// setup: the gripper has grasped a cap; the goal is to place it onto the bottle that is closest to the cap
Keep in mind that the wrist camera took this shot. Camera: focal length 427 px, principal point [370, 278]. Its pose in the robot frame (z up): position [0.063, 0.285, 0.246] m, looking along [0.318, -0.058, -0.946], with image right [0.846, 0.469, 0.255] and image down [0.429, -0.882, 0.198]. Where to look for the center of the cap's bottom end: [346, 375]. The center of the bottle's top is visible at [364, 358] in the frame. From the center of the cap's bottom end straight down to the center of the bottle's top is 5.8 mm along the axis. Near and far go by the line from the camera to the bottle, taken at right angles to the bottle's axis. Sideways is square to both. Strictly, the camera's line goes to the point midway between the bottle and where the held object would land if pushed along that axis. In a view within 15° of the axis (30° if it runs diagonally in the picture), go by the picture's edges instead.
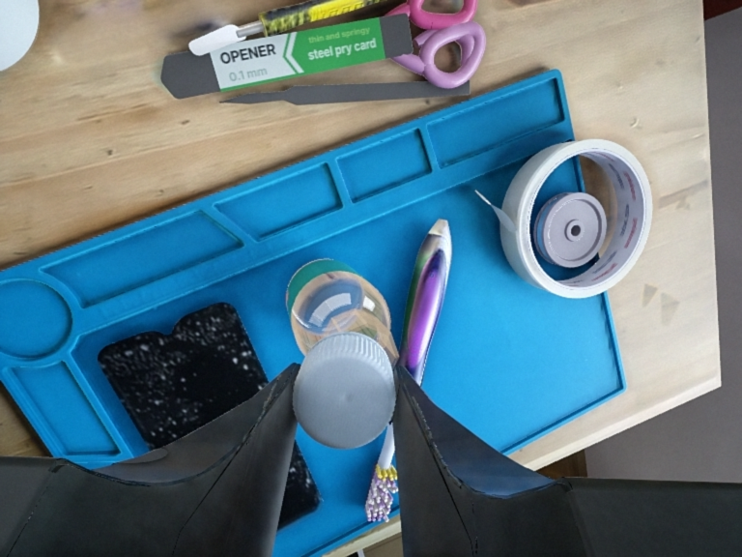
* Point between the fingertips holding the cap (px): [347, 360]
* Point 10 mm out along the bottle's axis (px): [371, 368]
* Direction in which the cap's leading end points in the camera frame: [-0.02, -0.11, 0.99]
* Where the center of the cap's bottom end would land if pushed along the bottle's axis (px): [343, 368]

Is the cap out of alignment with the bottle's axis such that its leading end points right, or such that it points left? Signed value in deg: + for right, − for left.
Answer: 9.9

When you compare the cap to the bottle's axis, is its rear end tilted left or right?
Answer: Left

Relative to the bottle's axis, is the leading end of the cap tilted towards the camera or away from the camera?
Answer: Away

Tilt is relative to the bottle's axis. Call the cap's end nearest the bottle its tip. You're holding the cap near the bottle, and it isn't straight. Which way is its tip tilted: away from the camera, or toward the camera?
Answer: away

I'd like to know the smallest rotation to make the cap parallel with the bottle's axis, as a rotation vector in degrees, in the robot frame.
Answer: [-2, 15, 0]

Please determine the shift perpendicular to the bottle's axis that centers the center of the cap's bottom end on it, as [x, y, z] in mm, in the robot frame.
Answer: [5.3, 6.8, 0.0]

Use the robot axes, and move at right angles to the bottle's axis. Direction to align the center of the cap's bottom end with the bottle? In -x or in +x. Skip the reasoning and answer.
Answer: +x

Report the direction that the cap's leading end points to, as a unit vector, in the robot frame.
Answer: [0.25, 0.03, -0.97]
